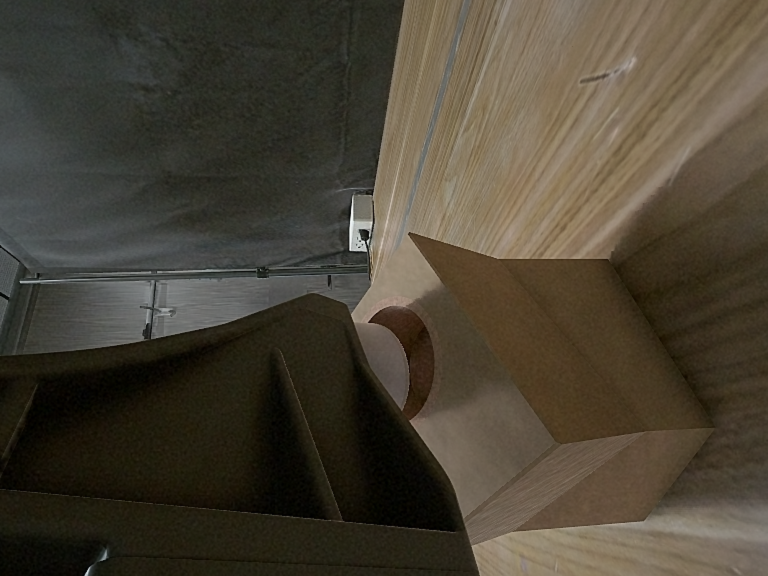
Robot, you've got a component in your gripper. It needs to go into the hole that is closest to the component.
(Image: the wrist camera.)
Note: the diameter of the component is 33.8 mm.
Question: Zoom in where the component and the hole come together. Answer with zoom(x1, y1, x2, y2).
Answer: zoom(300, 240, 570, 510)
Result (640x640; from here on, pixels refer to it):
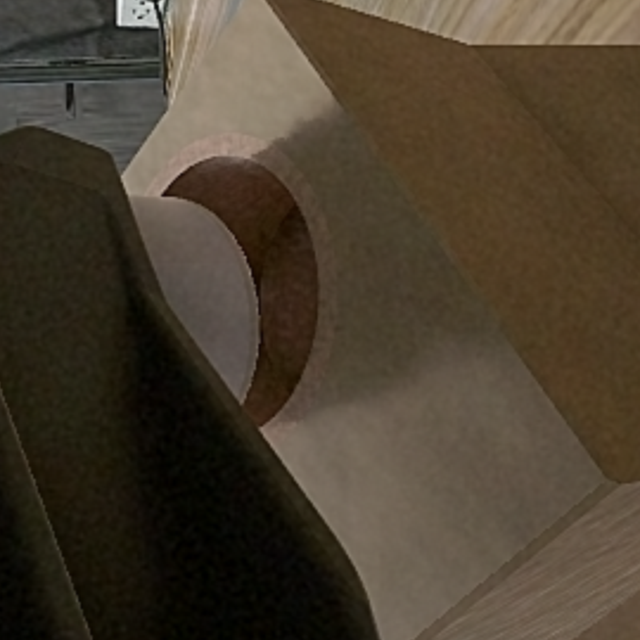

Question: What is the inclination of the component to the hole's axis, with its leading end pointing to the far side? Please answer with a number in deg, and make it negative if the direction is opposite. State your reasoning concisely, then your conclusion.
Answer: Leading end at (172, 322)
10 mm back along its center line: (114, 325)
If it were straight, that would be at (113, 321)
The difference has a component of 1.6 px to the near side
At about 4.65 px/mm, that's 1.6 / 4.65 = 0.3 mm
Its rear end leans asin(0.3 / 10) = 2° that way, so its leading end points to the far side
So: 2

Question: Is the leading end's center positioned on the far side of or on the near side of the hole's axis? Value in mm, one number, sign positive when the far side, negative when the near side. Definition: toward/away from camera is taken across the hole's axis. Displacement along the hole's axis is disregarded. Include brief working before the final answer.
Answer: Leading end at (172, 322), hole at (215, 294)
Gap along the axis ≈ 1.9 mm
Pushed straight in, it lands at (183, 322)
Its miss has a component of 31.6 px to the far side
Scale that way ≈ 4.9 px/mm
Offset = 31.6 / 4.9 = 6.4 mm
So: 6.4

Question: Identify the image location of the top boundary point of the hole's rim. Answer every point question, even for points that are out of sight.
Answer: (219, 155)

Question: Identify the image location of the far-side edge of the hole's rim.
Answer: (129, 292)

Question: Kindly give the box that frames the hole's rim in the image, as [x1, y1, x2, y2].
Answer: [130, 155, 318, 439]

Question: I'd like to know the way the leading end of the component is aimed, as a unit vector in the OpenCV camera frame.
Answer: [0.73, 0.09, 0.68]
